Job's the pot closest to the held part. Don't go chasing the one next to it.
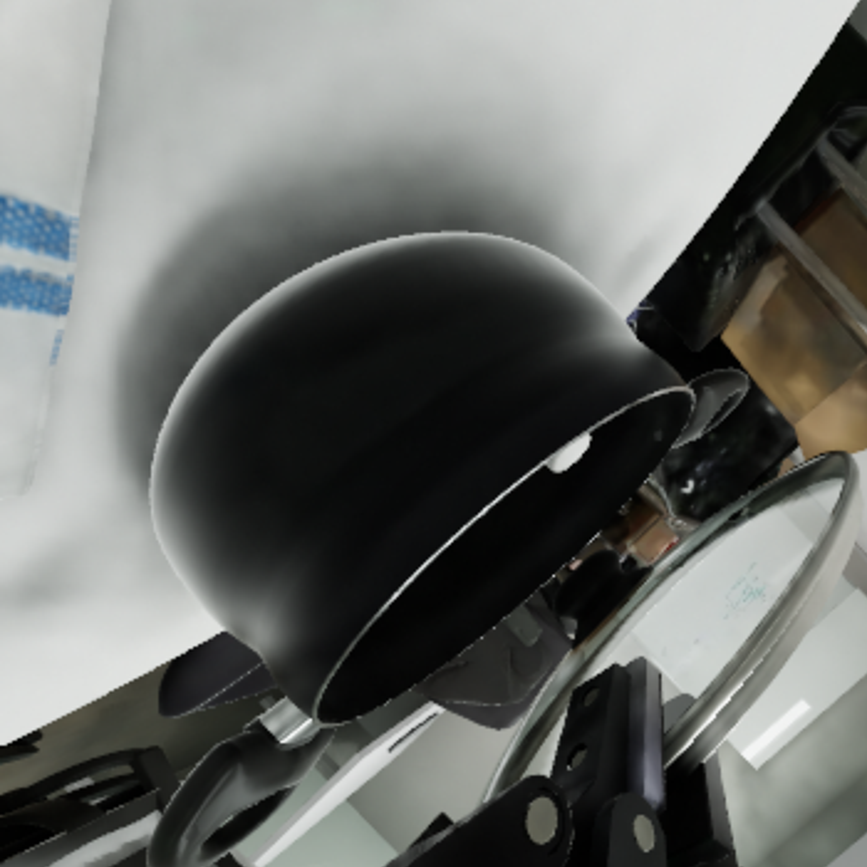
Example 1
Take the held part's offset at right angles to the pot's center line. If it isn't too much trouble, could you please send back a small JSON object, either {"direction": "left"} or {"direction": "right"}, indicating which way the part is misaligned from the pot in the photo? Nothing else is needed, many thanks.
{"direction": "right"}
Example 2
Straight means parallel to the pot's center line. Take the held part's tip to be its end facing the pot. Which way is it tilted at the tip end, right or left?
left
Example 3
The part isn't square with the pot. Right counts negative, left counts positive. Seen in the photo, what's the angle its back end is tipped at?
-3.1°
